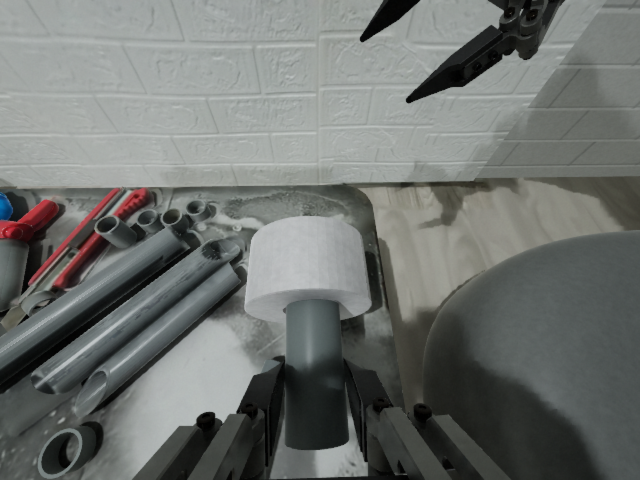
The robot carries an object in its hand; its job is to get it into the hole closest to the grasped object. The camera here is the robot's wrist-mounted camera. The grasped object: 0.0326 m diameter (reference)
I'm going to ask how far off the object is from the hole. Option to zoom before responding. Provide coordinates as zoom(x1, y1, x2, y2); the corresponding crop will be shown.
zoom(170, 220, 430, 480)
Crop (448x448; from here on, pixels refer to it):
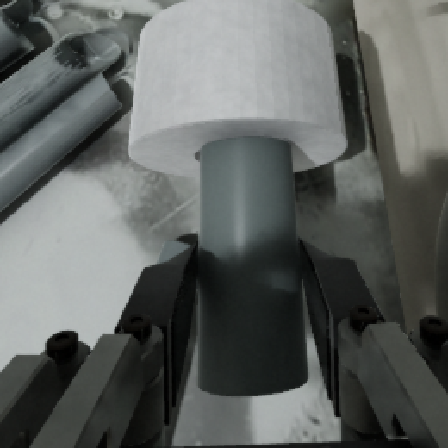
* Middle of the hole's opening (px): (239, 155)
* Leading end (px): (245, 147)
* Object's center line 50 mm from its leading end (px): (250, 309)
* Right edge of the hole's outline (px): (284, 153)
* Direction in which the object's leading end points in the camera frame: [-0.04, -0.90, 0.44]
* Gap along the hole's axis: 1.3 mm
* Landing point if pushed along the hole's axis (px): (245, 143)
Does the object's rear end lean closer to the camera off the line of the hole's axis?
No
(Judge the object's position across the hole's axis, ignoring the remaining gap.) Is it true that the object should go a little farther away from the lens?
Yes
